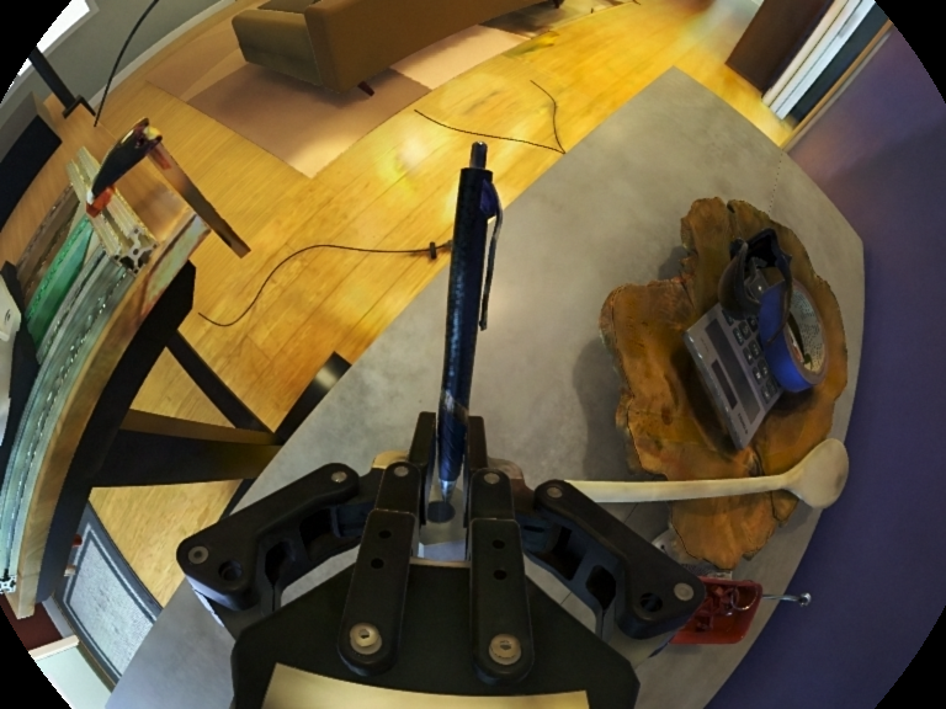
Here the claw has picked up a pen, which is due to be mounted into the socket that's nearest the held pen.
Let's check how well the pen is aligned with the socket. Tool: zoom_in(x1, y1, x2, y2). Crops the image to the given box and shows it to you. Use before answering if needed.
zoom_in(380, 410, 510, 540)
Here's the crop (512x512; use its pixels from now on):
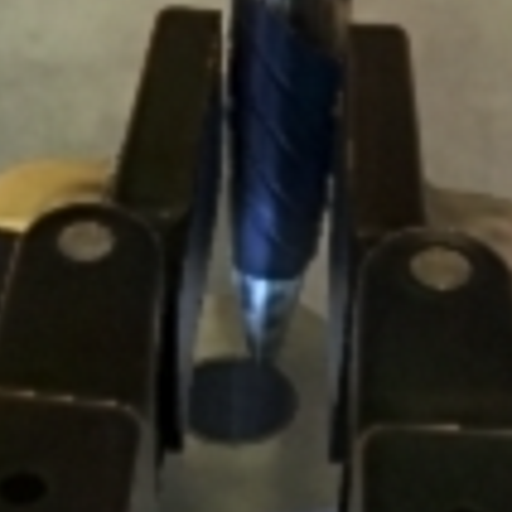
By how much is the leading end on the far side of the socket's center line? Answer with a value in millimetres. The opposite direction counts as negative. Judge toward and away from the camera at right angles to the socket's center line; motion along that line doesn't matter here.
+5.5
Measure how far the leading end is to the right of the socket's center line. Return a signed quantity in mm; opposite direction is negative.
+3.4
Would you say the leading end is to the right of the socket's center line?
Yes
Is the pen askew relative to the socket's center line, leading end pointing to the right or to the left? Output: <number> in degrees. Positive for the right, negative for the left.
-1
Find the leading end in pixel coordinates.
(263, 358)
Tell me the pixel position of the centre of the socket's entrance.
(231, 399)
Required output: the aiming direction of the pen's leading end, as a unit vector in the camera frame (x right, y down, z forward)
[-0.10, 0.94, 0.32]
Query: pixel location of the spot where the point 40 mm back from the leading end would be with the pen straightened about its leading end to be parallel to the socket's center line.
(282, 62)
